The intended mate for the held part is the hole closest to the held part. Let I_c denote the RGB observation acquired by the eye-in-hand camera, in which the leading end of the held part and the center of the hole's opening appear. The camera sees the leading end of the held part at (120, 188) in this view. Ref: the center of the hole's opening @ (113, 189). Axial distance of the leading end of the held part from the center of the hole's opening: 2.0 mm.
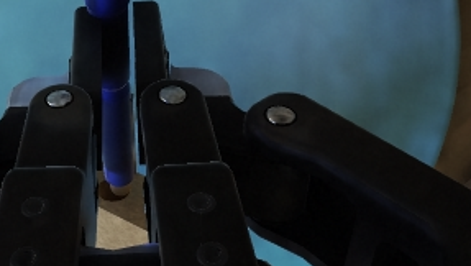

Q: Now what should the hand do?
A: Tilt the held part's tail end 16° to the far side, pivoting on its leading end. Move the held part 2 mm left and 2 mm to the far side. Then push it straight in.
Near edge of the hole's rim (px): (114, 201)
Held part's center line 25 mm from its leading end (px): (118, 146)
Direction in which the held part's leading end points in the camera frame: [0.05, 0.68, 0.73]
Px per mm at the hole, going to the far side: 2.0
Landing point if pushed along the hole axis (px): (121, 192)
